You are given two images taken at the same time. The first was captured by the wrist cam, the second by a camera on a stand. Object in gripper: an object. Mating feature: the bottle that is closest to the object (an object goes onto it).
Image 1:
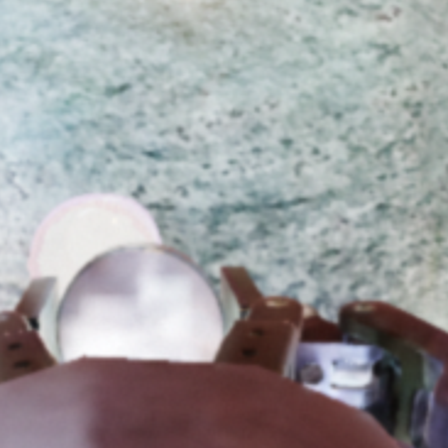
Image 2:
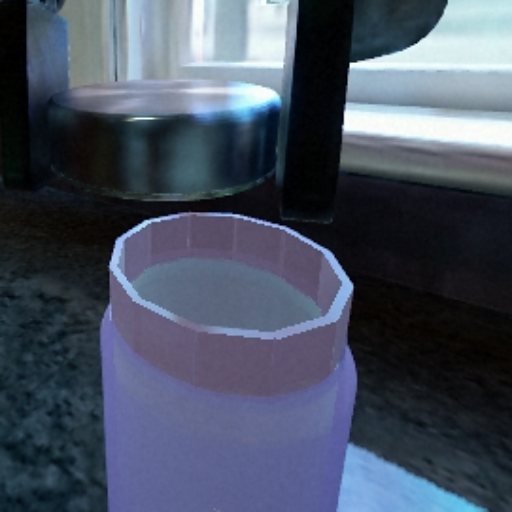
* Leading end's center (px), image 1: (141, 322)
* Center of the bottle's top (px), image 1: (92, 267)
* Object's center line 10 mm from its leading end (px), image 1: (140, 329)
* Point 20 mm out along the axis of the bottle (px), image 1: (86, 275)
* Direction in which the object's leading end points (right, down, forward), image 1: [0.04, -0.21, 0.98]
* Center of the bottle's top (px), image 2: (220, 259)
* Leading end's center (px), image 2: (157, 158)
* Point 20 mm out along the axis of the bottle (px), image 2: (225, 148)
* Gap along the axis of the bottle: 12.7 mm
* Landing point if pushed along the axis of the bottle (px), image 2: (157, 215)
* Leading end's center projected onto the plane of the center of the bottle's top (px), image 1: (141, 313)
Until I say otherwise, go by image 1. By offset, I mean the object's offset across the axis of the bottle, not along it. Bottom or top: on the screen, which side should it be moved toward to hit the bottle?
top
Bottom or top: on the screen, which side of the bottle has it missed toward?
bottom
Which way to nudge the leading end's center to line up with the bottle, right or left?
Left
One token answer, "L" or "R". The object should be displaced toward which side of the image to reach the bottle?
L
